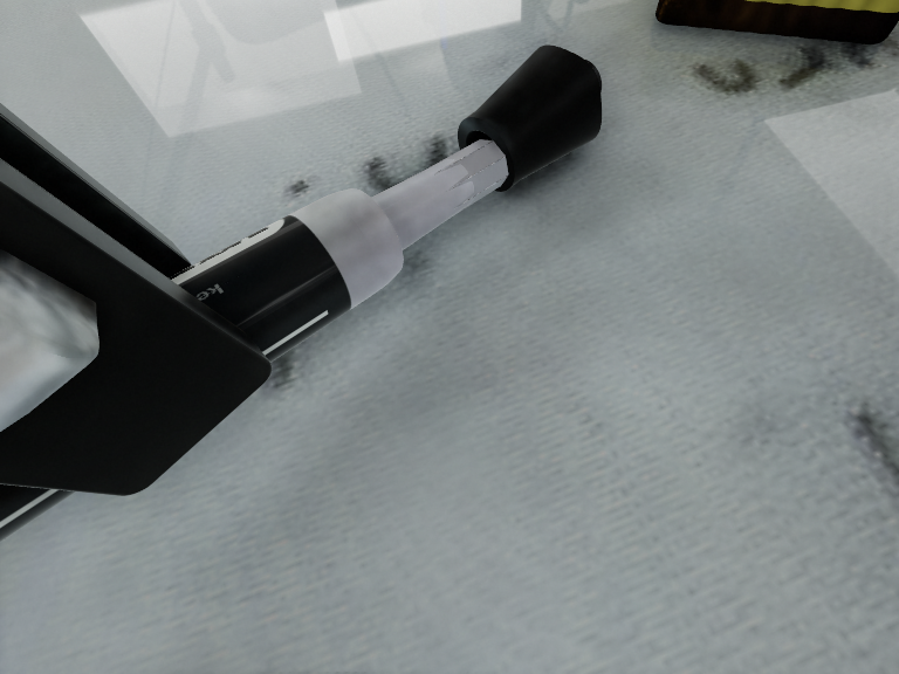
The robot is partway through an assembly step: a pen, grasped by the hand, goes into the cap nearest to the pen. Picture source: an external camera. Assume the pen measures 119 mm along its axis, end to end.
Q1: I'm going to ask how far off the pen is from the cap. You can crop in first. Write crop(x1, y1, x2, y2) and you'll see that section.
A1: crop(360, 110, 580, 330)
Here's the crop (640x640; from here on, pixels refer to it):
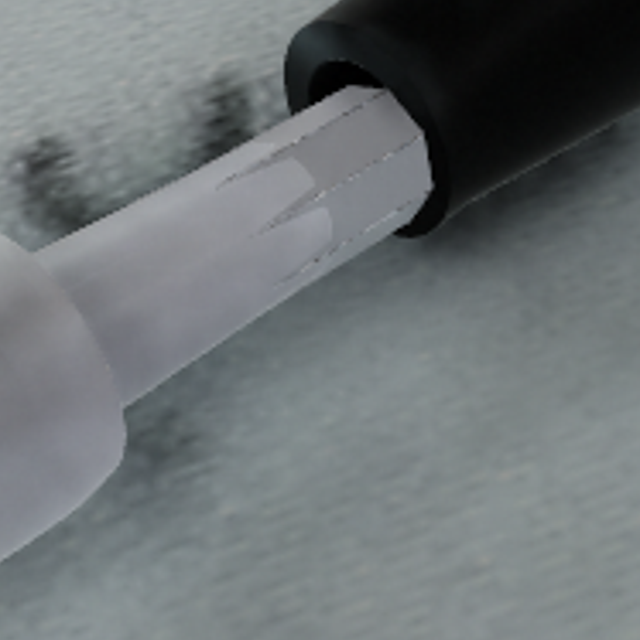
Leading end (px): (379, 154)
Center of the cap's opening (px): (363, 135)
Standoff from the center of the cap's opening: 1 mm
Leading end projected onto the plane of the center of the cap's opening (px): (394, 143)
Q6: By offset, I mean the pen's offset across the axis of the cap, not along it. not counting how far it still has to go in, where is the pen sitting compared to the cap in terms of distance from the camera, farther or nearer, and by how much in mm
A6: nearer, 3 mm
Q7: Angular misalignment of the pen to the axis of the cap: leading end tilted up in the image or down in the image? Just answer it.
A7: Down
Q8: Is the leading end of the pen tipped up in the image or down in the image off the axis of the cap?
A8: Down
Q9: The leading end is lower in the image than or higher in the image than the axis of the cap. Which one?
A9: Lower
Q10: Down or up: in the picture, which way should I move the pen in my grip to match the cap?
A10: up
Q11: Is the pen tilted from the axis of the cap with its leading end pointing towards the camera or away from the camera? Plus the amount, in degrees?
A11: Away, 7.5 deg
